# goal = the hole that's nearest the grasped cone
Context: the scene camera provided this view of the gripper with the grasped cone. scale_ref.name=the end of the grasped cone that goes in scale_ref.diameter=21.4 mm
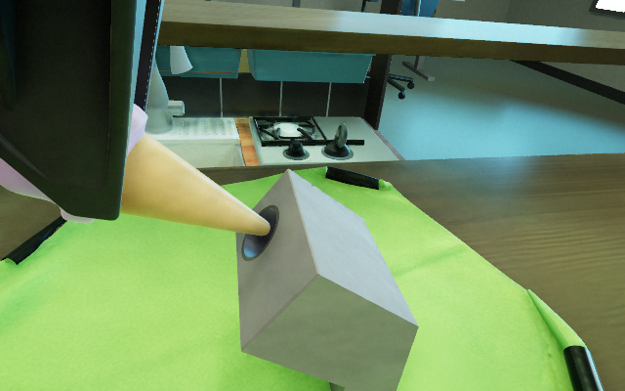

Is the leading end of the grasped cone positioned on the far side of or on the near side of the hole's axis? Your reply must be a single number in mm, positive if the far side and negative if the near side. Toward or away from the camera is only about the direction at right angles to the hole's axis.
-11

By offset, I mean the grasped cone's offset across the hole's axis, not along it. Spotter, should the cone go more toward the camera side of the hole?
No

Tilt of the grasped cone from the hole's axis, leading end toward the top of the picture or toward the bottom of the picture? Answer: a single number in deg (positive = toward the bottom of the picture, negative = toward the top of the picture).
-5

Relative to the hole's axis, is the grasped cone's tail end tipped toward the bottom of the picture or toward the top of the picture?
Down

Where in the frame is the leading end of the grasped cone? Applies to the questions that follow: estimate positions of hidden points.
[269, 230]

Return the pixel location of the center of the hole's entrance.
[259, 232]

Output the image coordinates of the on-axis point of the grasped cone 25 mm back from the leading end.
[210, 206]

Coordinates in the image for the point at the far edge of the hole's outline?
[250, 227]

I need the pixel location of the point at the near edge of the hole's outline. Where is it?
[270, 238]

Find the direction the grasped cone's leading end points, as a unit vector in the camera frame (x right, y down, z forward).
[0.79, 0.39, 0.48]

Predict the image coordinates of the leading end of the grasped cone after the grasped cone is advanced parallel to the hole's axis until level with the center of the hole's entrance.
[273, 232]

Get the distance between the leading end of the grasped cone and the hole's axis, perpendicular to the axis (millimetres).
11 mm
